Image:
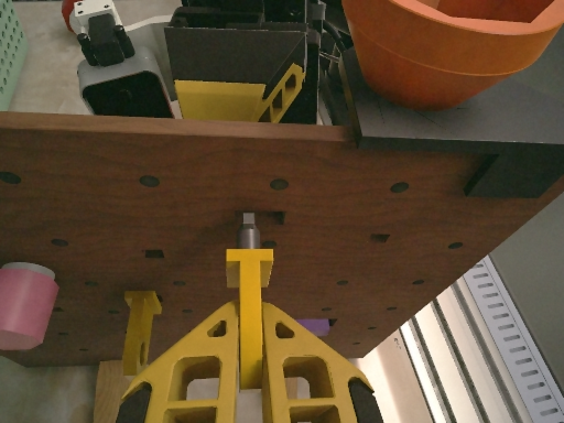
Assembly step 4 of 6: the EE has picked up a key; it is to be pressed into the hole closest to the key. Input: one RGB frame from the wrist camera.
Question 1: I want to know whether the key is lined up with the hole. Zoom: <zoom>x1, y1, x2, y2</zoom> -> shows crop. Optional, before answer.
<zoom>110, 140, 350, 380</zoom>
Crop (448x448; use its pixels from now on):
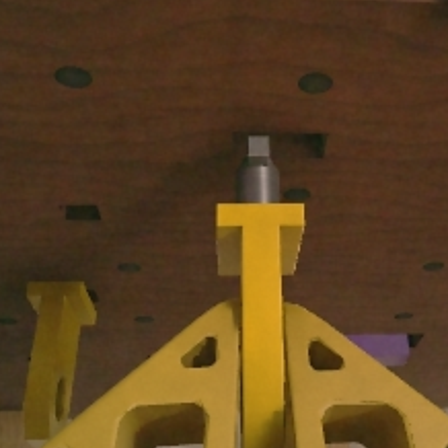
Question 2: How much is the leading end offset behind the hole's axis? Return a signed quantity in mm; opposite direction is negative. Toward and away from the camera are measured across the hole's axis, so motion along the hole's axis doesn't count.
-3.4
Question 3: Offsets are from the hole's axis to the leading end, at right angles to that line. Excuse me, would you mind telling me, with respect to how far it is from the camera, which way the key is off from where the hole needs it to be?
Too near the camera
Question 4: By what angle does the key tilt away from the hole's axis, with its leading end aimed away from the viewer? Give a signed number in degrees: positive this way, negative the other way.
-3
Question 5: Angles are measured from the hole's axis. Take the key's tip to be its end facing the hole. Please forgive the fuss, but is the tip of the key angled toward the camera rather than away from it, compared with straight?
Yes
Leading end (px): (256, 156)
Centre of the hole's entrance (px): (279, 145)
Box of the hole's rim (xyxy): [232, 131, 327, 157]
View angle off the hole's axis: 58 degrees
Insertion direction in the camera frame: [-0.05, -0.84, 0.54]
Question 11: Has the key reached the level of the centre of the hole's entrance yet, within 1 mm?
No
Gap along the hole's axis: 4.6 mm
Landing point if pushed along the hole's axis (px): (256, 135)
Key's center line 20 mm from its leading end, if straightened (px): (257, 257)
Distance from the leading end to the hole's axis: 5.4 mm
